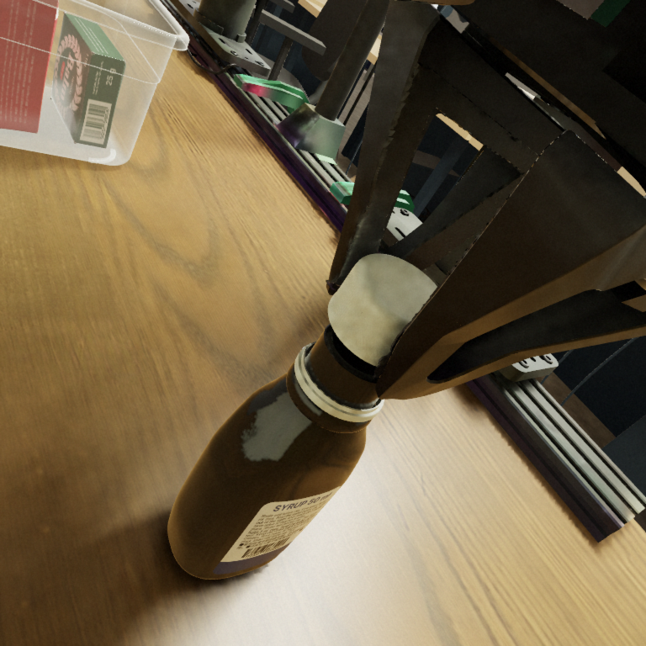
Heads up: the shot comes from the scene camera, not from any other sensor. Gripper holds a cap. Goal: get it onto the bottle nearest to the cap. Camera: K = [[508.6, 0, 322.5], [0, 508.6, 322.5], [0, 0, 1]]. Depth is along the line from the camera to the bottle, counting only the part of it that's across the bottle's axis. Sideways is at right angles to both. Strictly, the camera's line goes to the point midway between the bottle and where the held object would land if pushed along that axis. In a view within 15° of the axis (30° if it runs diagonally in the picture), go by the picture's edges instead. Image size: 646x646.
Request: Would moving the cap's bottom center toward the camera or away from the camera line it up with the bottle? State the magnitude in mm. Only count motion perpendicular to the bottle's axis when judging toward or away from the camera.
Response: Toward, 2.7 mm
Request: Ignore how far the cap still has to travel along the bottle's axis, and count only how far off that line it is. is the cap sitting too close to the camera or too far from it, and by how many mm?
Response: too far from the camera, 2.7 mm
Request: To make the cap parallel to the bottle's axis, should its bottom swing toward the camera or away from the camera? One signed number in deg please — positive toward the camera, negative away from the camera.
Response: 7
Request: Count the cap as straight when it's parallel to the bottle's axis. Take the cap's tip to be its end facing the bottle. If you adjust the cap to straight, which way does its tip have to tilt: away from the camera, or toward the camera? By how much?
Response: Toward the camera, 7 degrees
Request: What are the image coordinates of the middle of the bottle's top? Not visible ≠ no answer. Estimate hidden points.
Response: (362,349)
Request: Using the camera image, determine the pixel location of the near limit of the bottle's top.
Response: (348,369)
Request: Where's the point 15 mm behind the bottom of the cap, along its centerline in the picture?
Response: (403,291)
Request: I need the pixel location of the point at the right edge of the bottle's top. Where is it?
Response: (398,375)
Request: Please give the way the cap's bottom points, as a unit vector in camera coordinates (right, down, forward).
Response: [-0.43, 0.65, 0.63]
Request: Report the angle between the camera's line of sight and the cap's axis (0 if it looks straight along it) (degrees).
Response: 54°
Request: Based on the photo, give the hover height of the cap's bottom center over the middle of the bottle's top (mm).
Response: 6.4 mm
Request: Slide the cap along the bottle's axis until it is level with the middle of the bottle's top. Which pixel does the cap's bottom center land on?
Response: (363,343)
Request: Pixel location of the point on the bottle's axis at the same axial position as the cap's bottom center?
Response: (374,333)
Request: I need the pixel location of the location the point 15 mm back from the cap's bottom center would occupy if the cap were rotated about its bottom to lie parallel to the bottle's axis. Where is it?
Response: (404,288)
